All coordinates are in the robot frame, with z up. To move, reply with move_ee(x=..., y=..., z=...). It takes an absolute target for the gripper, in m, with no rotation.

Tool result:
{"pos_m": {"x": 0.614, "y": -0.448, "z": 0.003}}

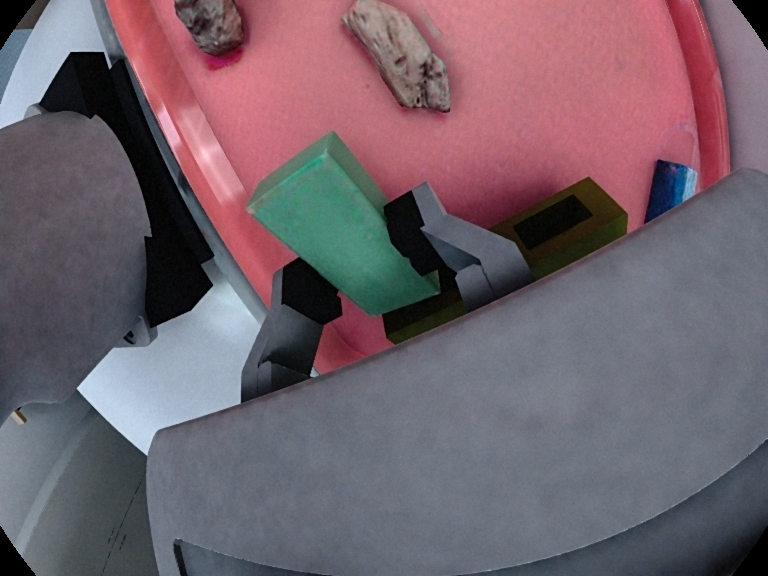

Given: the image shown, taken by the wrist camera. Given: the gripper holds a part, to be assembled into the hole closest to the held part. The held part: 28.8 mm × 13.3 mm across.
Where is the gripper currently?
{"x": 0.614, "y": -0.448, "z": 0.003}
